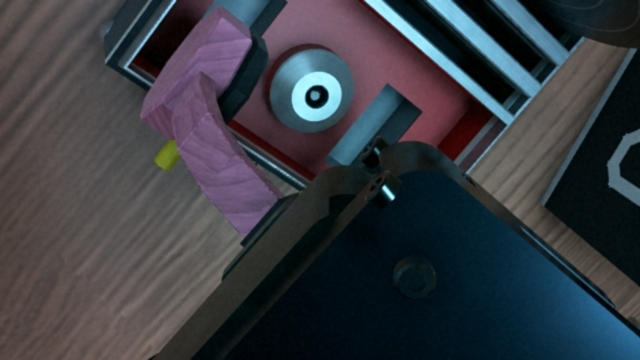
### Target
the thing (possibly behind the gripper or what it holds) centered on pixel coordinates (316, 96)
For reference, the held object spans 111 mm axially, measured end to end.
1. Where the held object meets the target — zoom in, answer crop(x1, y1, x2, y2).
crop(140, 0, 480, 340)
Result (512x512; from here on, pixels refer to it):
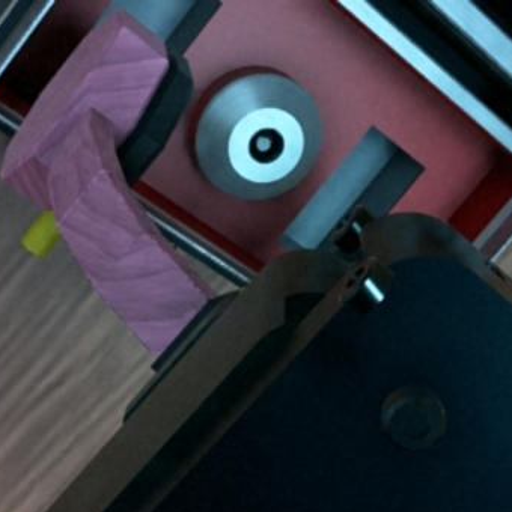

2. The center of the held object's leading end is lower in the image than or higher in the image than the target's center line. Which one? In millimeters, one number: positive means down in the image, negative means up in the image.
2.3

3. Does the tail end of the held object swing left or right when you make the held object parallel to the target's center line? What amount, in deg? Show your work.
Leading end at (233,193)
30 mm back along its center line: (246,239)
If it were straight, that would be at (264,239)
The difference has a component of 17.4 px left
At about 4.13 px/mm, that's 17.4 / 4.13 = 4.2 mm
Its tail end leans asin(4.2 / 30) = 8° that way, so its leading end points right
Answer: right, 8°

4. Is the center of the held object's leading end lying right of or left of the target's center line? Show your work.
Leading end at (233,193), target at (266,146)
Gap along the axis ≈ 26.8 mm
Pushed straight on, it lands at (210,159)
Its miss has a component of 56.6 px left
Scale that way ≈ 3.45 px/mm
Offset = 56.6 / 3.45 = 16.4 mm
Answer: left
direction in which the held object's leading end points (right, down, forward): [-0.14, -0.42, 0.90]
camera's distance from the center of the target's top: 31.1 cm
